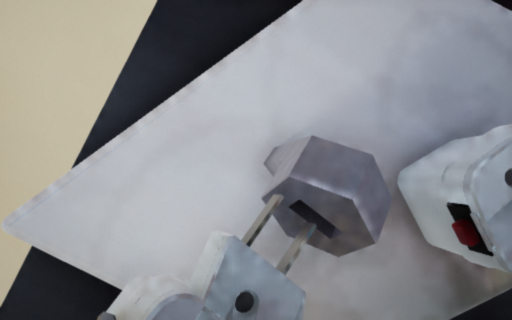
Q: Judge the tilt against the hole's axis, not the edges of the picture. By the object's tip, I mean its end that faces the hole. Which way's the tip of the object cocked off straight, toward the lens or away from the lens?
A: Toward

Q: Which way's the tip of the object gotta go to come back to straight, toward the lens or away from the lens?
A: Away

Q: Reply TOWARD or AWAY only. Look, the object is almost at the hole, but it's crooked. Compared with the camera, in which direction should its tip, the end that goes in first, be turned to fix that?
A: AWAY

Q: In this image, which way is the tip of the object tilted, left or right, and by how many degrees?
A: Right, 6 degrees

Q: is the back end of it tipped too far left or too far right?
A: left

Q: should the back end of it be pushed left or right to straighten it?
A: right

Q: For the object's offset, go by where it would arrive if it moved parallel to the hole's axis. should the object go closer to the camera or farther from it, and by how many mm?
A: farther from the camera, 2 mm

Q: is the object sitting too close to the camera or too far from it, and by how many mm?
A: too close to the camera, 2 mm

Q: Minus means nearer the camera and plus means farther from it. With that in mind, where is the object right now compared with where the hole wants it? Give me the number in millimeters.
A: -2 mm

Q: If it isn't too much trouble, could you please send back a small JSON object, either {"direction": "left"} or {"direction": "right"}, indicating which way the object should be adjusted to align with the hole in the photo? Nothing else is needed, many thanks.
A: {"direction": "right"}

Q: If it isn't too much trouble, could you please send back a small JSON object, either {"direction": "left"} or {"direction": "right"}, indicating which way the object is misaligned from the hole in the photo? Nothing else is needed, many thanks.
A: {"direction": "left"}

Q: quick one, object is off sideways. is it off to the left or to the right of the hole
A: to the left
